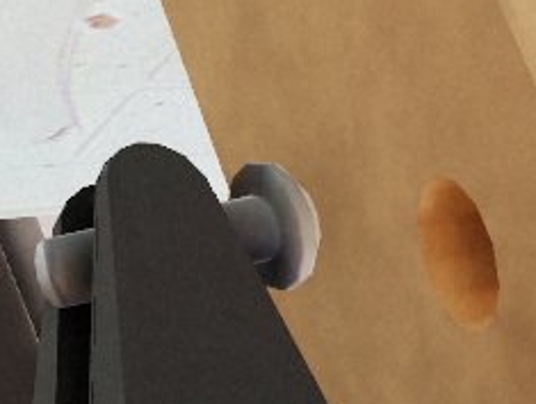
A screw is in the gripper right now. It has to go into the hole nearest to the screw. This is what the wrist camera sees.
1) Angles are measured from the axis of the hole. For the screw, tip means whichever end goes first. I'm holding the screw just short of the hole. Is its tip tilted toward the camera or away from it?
Away from the camera.
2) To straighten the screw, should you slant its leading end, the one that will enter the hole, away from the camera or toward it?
toward
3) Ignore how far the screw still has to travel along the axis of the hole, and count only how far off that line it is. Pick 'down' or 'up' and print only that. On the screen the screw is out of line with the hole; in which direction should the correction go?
down
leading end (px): (293, 220)
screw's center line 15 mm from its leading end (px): (118, 259)
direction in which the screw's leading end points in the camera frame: [0.82, -0.16, 0.55]
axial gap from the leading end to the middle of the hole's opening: 13 mm
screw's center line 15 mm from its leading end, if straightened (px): (100, 261)
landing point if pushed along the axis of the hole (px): (443, 188)
